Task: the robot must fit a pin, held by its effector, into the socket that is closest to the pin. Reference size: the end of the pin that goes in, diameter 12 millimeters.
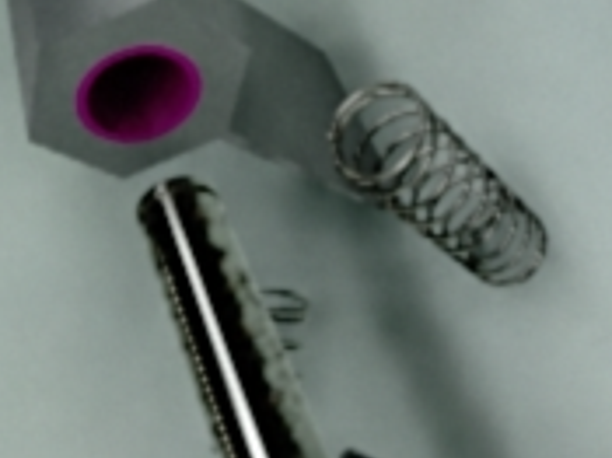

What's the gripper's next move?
Tilt the pin's back end 2° to the left and 2° further from the camera, pivoting on its leading end. Move the pin 8.0 mm nearer to the camera. Then guide it straight in.
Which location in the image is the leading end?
[175, 203]
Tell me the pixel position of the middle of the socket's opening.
[139, 96]
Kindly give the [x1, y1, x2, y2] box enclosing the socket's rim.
[85, 53, 192, 135]
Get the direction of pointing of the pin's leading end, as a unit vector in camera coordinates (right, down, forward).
[-0.31, -0.63, 0.71]
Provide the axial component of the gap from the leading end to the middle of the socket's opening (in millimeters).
14.8
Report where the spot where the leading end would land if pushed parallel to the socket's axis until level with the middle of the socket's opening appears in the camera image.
[153, 131]
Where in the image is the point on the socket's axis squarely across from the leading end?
[160, 168]
